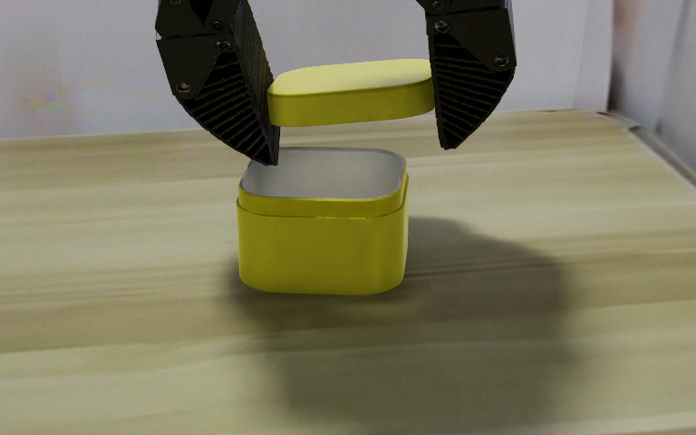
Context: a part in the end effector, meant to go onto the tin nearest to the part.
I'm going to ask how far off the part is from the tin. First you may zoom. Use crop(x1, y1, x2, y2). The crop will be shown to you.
crop(170, 0, 560, 390)
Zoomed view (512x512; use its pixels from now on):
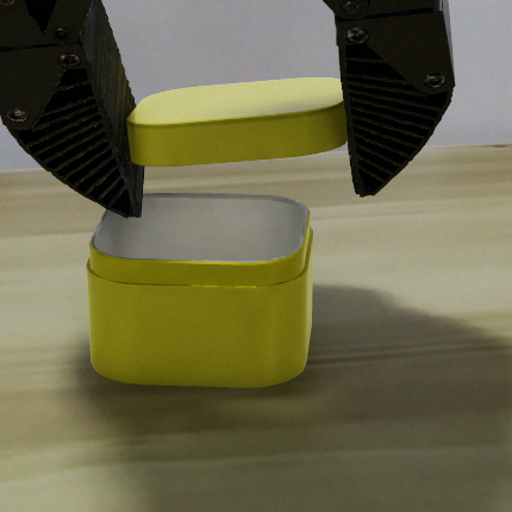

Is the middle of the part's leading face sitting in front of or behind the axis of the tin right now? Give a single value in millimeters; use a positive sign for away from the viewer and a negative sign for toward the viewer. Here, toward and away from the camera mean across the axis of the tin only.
21.1

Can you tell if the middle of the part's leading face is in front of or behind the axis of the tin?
behind

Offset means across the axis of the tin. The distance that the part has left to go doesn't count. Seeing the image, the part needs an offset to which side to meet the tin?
The left

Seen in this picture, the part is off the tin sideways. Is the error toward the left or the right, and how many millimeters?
Toward the right, 10.8 mm

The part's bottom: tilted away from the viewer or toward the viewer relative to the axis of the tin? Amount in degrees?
toward, 6 deg

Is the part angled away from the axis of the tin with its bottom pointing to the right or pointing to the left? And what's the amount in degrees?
right, 5 deg

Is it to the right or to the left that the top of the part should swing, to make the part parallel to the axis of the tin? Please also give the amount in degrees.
right, 5 deg
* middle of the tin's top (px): (202, 225)
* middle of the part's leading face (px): (243, 140)
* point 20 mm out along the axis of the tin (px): (200, 149)
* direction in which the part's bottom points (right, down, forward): [0.10, 0.96, 0.26]
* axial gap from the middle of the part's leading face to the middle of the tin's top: 15.8 mm
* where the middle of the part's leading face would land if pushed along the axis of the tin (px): (243, 198)
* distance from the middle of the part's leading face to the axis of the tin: 23.7 mm
